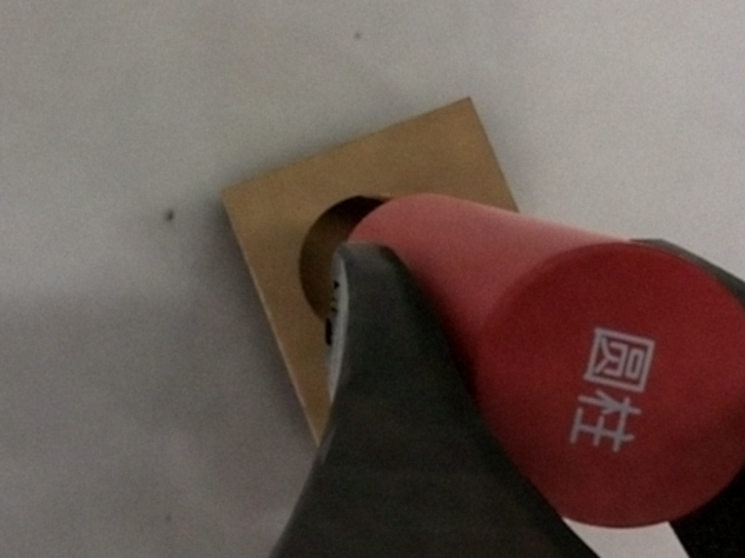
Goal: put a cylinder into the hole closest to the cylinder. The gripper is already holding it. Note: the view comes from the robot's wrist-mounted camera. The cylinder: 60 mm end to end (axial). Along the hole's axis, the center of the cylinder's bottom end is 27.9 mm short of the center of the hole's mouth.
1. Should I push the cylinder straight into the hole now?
Not yet. Swing the cylinder's rear end 4° to the left and 7° toward the top of the picture, pivoting on its leading end. Shift the cylinder 2.9 mm to the left. Then slide it straight in.
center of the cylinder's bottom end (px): (425,279)
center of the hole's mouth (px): (377,268)
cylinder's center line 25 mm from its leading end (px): (479,313)
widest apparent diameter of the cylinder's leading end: 177 px
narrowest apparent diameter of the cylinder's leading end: 171 px
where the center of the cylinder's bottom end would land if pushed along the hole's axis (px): (392,269)
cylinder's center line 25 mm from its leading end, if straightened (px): (467,292)
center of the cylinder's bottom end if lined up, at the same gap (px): (407,278)
